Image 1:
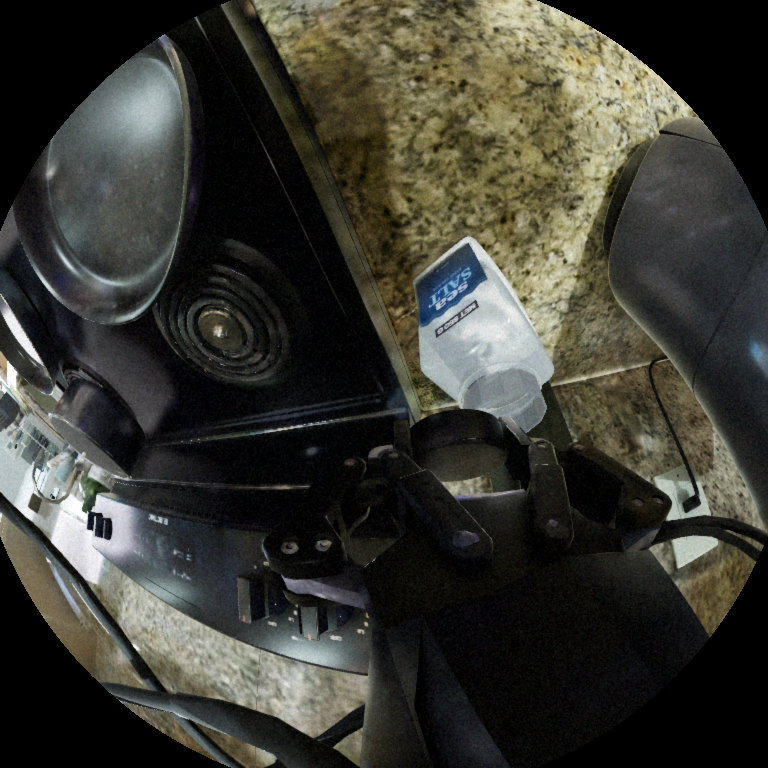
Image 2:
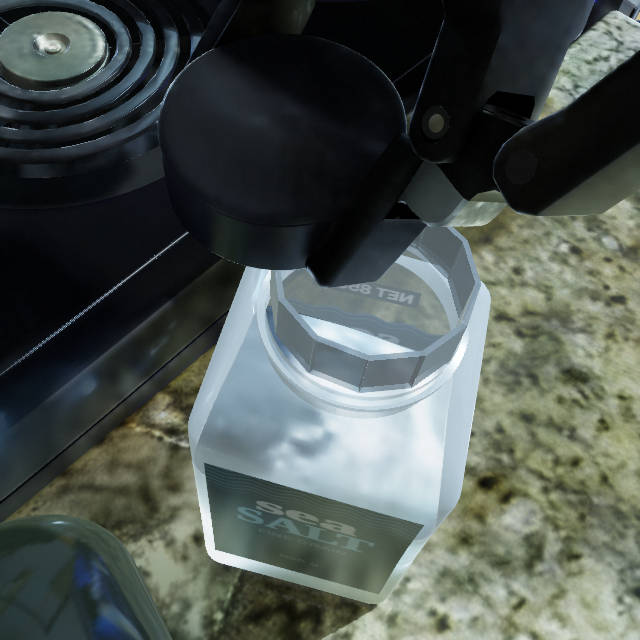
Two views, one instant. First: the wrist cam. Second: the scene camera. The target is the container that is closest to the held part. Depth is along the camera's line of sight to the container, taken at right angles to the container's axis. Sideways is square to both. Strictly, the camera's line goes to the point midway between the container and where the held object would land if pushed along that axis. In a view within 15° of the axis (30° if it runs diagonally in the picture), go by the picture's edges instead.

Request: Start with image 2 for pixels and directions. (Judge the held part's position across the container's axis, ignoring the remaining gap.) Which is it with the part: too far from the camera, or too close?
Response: Too far from the camera, 19.2 mm.

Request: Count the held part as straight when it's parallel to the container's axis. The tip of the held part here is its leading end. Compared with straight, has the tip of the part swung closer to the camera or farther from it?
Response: farther

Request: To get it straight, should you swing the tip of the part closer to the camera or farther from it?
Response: closer

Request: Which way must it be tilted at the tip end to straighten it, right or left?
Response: left

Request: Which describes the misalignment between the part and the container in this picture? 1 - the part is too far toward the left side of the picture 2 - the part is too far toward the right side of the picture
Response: 1

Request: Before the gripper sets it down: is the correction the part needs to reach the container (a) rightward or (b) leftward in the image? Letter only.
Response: a

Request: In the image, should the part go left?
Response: No
